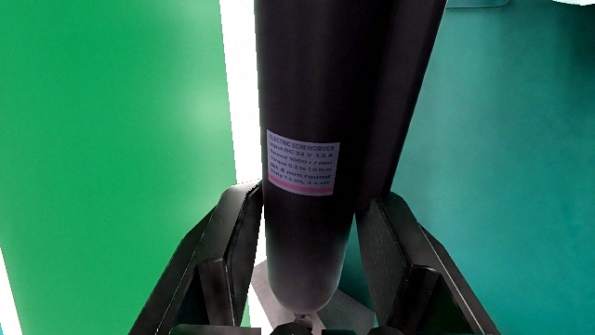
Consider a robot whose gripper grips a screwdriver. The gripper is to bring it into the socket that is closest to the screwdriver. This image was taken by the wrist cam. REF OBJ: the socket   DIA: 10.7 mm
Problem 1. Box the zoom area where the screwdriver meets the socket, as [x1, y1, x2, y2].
[250, 235, 350, 335]
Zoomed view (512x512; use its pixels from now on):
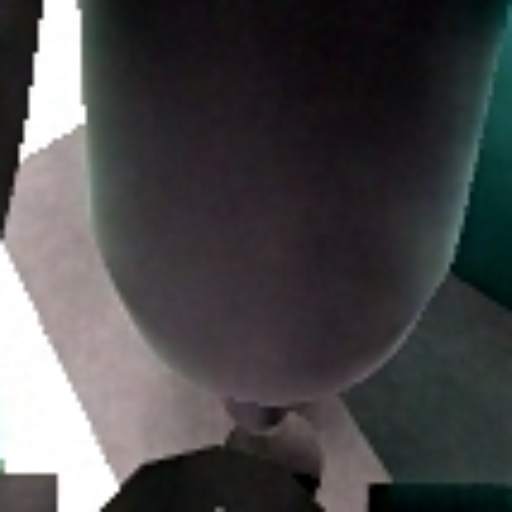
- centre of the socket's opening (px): (271,462)
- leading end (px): (257,390)
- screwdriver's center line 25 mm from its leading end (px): (269,255)
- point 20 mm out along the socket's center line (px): (244,377)
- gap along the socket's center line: 0.13 cm
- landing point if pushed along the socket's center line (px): (259,395)
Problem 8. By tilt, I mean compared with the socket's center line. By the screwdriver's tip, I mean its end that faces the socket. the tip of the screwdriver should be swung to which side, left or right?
right
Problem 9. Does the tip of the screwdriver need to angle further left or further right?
Further right
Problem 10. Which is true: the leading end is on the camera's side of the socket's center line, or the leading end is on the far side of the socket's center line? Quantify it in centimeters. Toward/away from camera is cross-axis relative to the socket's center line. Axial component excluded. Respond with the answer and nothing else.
0.67 cm to the far side
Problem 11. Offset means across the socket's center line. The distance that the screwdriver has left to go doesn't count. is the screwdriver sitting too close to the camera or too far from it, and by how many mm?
too far from the camera, 6.7 mm
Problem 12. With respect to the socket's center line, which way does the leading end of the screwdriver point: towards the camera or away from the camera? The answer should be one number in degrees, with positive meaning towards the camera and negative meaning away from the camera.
1
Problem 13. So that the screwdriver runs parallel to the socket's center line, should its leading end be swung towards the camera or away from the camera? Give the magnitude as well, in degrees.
1° away
